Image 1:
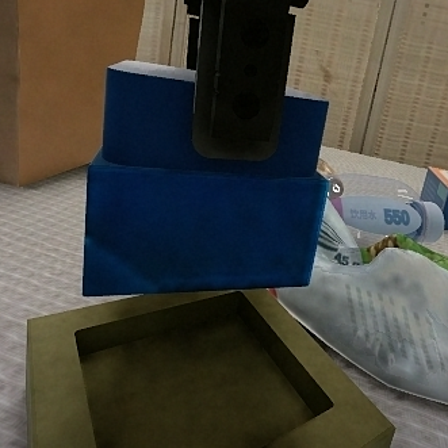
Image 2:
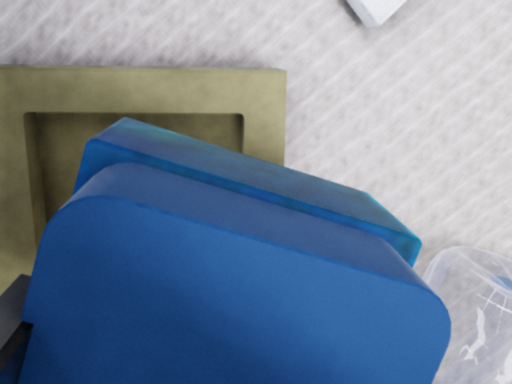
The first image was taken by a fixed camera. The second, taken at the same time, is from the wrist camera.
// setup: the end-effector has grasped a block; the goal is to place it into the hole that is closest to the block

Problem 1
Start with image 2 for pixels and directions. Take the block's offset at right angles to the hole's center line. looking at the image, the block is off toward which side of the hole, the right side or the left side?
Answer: the right side

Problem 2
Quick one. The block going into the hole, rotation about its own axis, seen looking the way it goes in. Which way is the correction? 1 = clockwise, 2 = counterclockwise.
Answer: 2
